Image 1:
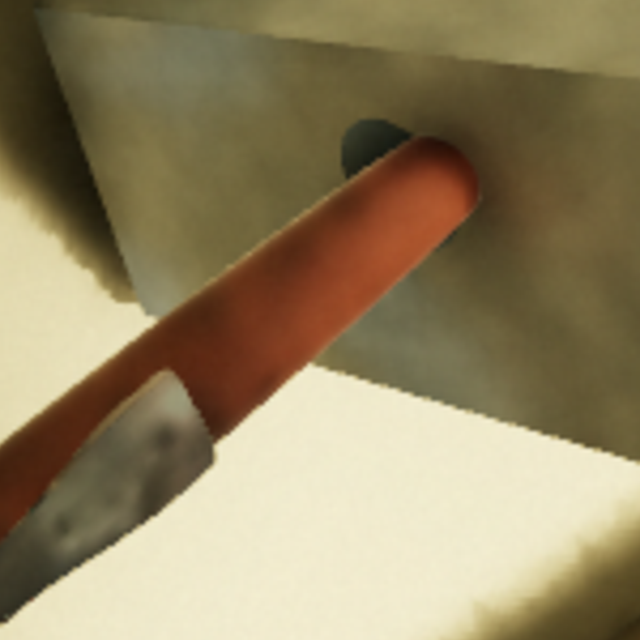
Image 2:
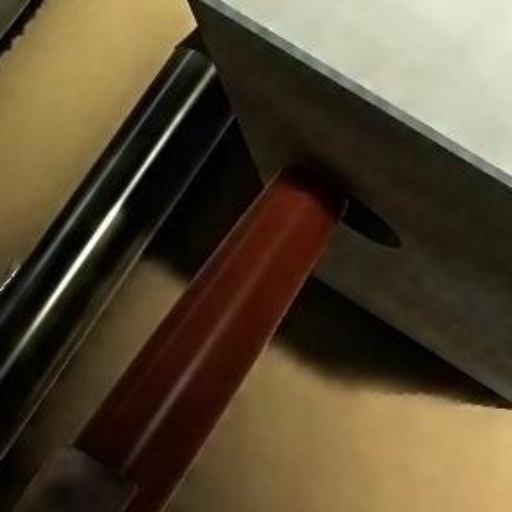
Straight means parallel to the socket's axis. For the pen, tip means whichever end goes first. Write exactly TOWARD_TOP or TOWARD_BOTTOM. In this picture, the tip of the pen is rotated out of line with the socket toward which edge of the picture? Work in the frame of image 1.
TOWARD_TOP
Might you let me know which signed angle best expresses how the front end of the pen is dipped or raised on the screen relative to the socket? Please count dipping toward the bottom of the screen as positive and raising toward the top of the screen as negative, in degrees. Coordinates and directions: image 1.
-4°
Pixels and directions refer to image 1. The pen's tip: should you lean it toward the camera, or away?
toward
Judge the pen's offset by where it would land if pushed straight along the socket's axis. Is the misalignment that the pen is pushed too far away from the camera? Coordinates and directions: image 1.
No
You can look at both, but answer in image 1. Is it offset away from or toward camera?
Toward
